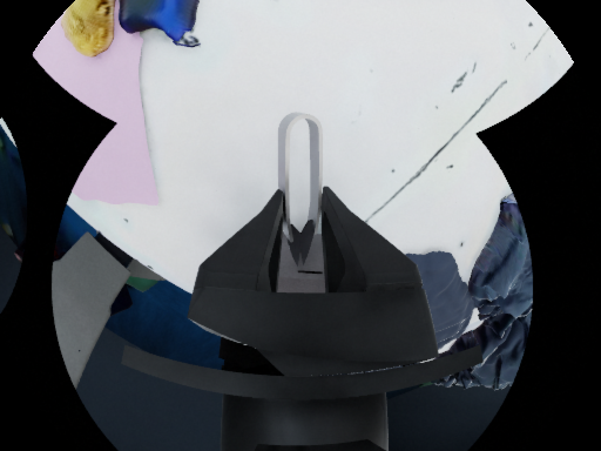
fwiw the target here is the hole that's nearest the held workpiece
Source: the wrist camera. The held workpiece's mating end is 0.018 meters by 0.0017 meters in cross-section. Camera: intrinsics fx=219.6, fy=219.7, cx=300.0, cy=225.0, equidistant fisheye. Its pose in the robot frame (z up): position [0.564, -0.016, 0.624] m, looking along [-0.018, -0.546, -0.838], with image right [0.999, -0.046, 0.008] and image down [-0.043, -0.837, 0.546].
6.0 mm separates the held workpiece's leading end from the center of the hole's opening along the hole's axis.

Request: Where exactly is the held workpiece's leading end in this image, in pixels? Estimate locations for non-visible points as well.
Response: (300, 266)

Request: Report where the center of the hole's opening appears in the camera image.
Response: (310, 272)

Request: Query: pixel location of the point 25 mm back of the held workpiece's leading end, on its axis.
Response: (300, 240)

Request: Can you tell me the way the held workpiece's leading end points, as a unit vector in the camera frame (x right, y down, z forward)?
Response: [0.00, 0.80, 0.59]

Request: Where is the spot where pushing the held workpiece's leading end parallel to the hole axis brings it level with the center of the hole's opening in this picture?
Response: (300, 272)

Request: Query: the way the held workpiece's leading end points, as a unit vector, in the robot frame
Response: [-0.05, -1.00, -0.06]

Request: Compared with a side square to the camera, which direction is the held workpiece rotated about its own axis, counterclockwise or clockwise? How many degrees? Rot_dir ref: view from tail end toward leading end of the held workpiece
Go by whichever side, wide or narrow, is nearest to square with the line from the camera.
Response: counterclockwise, 21°

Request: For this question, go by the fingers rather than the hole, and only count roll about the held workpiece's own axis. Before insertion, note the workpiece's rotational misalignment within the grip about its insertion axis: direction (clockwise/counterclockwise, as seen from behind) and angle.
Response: Counterclockwise, 21°

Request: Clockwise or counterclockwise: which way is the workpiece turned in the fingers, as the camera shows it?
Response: counterclockwise

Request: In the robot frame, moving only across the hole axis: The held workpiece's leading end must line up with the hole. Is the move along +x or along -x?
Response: +x

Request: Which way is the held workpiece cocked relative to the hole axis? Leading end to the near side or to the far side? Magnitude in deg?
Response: far side, 3°

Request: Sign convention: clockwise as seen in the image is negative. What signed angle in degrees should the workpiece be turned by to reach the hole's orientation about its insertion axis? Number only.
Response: -27

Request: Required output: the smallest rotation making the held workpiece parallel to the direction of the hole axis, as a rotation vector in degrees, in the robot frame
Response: [-3, 0, 0]
